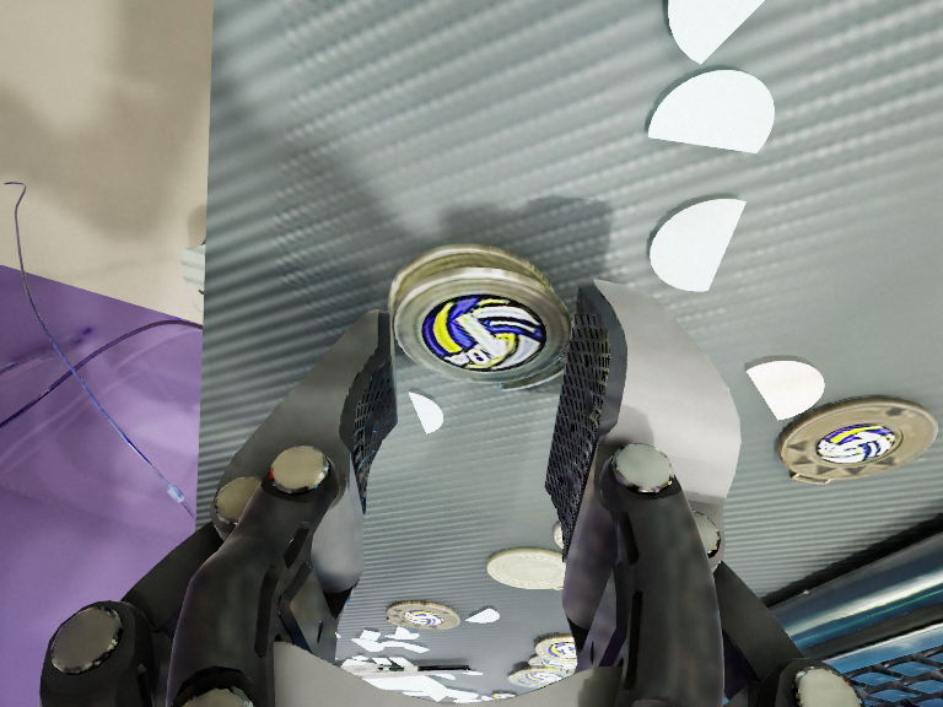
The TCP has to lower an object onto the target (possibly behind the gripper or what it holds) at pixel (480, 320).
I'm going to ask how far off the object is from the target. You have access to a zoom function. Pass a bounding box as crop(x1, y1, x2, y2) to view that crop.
crop(300, 140, 640, 480)
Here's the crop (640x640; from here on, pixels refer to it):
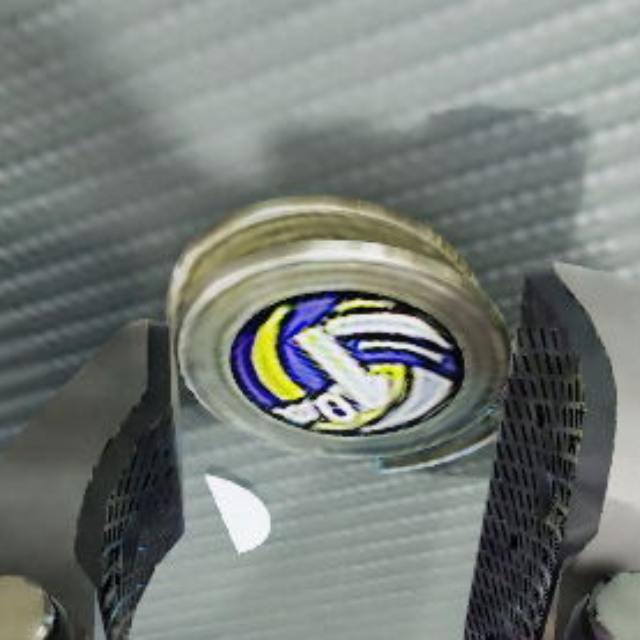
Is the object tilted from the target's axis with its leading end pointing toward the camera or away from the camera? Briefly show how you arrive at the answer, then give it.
Leading end at (353, 364)
10 mm back along its center line: (349, 433)
If it were straight, that would be at (347, 428)
The difference has a component of 6.0 px away from the camera
At about 5.7 px/mm, that's 6.0 / 5.7 = 1.1 mm
Its tail end leans asin(1.1 / 10) = 6° that way, so its leading end points toward the camera
Final answer: Toward
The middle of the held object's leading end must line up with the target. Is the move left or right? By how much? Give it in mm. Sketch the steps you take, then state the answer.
Leading end at (353, 364), target at (340, 339)
Gap along the axis ≈ 5.4 mm
Pushed straight on, it lands at (356, 333)
Its miss has a component of 15.6 px right
Scale that way ≈ 8.13 px/mm
Offset = 15.6 / 8.13 = 1.9 mm
Final answer: 1.9 mm left
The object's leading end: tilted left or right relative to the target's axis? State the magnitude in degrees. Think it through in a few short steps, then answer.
Leading end at (353, 364)
10 mm back along its center line: (349, 433)
If it were straight, that would be at (347, 428)
The difference has a component of 2.4 px right
At about 8.8 px/mm, that's 2.4 / 8.8 = 0.3 mm
Its tail end leans asin(0.3 / 10) = 2° that way, so its leading end points left
Final answer: 2° left
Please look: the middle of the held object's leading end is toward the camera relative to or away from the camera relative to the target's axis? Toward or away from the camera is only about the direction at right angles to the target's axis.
Toward
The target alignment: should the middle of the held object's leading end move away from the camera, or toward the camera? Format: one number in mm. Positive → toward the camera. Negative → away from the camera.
-1.4
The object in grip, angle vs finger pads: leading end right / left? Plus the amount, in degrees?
Unclear from this view: probably between 12° left and 19° right. A closer look or another angle would help.
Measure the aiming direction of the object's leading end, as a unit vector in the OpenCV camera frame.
[0.06, -0.81, 0.58]
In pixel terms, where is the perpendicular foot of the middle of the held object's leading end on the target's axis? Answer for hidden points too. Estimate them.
(337, 371)
